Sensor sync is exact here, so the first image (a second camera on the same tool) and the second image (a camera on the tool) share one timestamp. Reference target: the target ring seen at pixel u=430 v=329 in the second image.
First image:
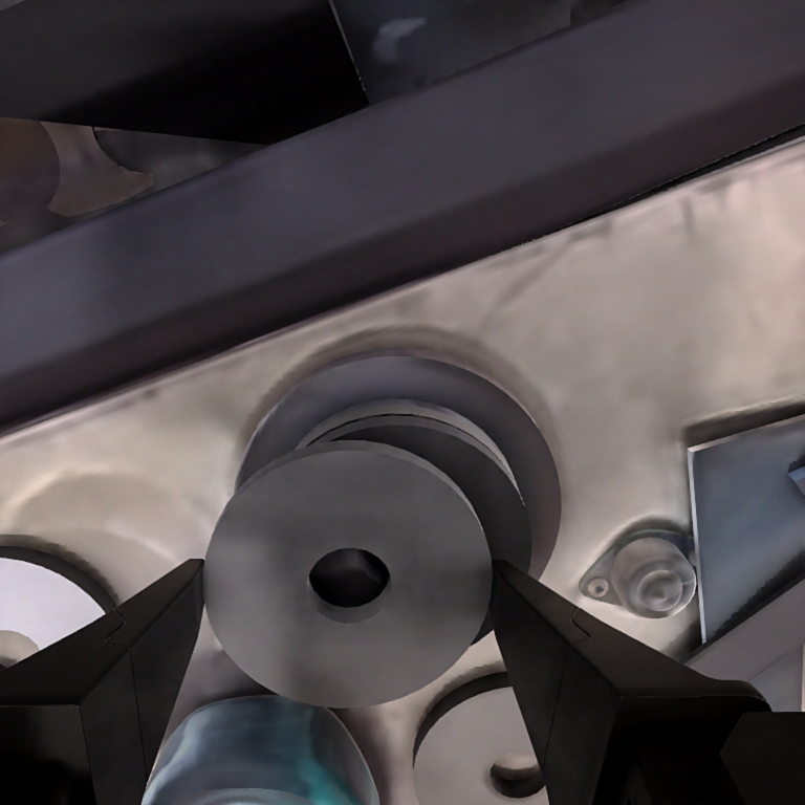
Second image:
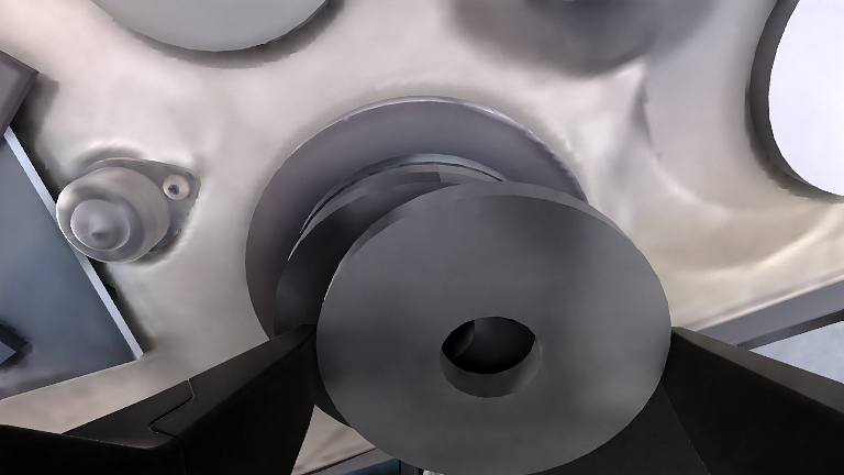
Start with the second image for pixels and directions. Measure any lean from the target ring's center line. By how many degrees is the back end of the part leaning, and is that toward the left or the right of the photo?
3.6°, toward the left.
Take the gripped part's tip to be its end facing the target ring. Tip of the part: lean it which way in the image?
Left
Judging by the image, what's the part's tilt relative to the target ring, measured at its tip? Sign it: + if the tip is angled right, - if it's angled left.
3.6°
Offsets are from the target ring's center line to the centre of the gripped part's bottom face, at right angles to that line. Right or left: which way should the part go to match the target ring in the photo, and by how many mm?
Left, 12.8 mm
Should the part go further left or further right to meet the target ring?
left
